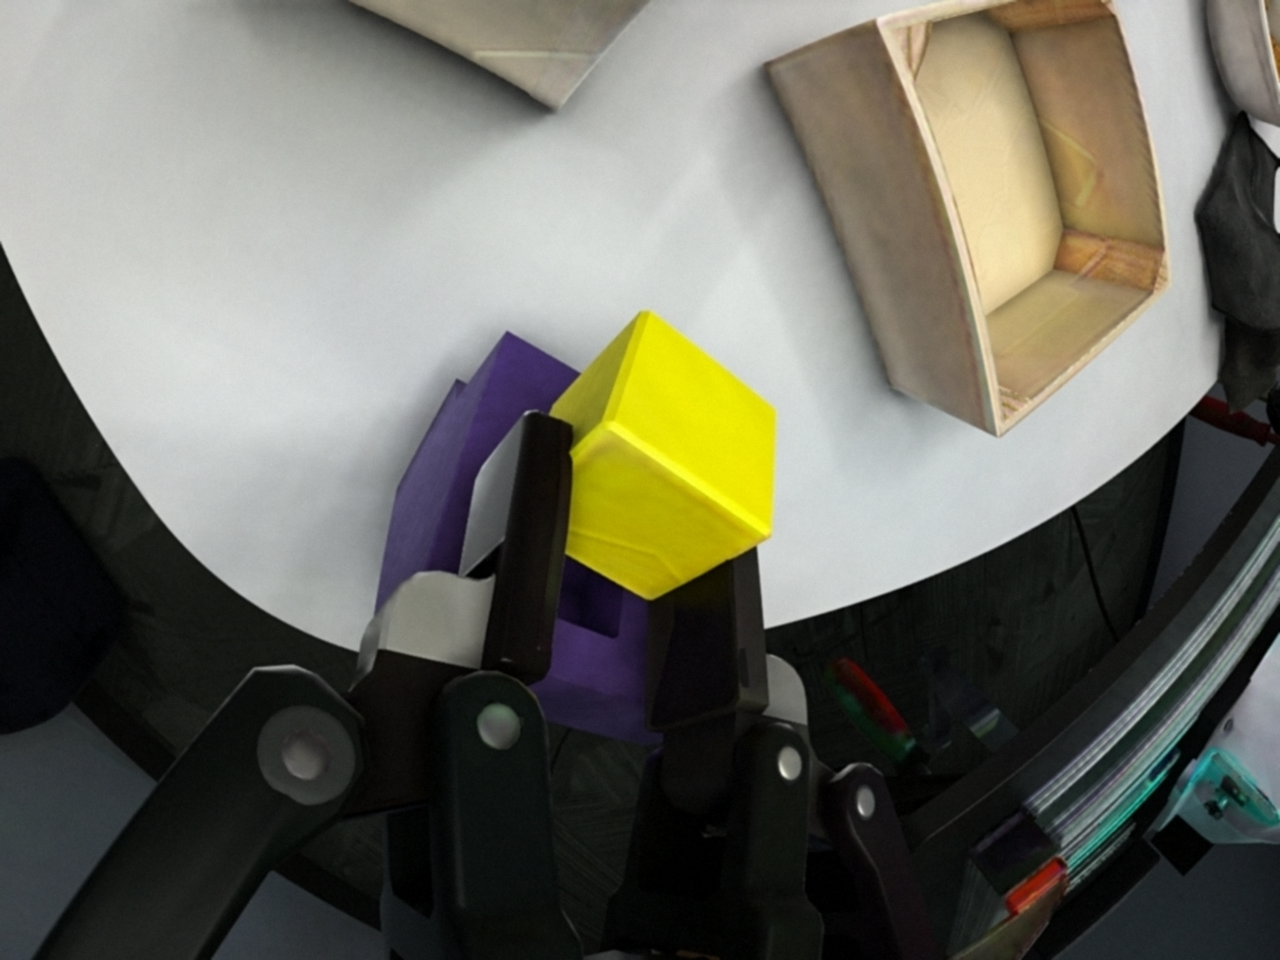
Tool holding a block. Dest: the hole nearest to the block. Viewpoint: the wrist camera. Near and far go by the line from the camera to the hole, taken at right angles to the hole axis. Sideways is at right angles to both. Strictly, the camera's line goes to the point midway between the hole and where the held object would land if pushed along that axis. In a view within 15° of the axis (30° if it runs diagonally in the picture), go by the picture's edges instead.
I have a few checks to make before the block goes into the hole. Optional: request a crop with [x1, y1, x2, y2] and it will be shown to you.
[380, 310, 750, 680]
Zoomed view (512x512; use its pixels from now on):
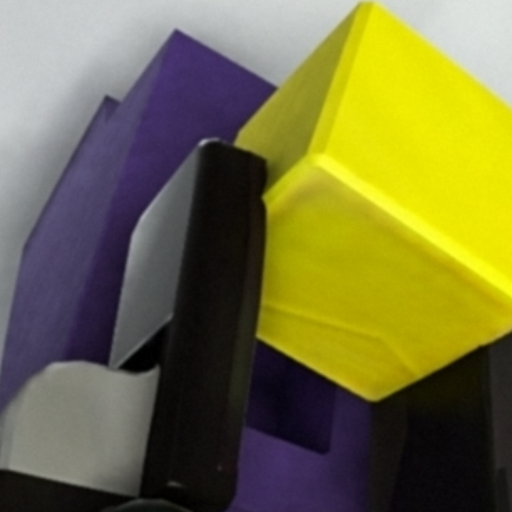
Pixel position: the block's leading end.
(302, 265)
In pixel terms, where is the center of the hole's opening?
(247, 326)
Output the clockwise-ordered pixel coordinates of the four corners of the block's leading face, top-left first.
(236, 132), (406, 246), (373, 407), (168, 290)
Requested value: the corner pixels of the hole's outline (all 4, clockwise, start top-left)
(171, 196), (348, 285), (329, 457), (122, 377)
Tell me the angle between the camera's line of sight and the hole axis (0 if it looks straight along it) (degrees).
39
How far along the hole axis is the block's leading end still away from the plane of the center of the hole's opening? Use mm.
14 mm
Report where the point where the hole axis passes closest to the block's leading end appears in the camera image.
(303, 286)
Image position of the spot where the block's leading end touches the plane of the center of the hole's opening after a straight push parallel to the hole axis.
(247, 306)
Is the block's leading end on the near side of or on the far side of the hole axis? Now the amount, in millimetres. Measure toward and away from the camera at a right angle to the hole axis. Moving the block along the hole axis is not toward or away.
2 mm to the far side
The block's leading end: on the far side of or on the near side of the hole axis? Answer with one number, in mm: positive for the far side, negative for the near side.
2
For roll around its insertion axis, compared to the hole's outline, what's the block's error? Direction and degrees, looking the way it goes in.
Clockwise 7°
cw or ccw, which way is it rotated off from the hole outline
cw
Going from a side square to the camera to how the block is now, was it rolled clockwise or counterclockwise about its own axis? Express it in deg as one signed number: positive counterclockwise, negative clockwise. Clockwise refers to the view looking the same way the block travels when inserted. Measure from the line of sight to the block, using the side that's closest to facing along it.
27
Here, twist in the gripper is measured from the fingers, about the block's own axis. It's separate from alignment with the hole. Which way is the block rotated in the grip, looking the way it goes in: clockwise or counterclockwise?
clockwise
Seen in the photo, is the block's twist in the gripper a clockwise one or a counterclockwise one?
It's a clockwise twist.
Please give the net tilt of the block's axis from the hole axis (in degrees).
0
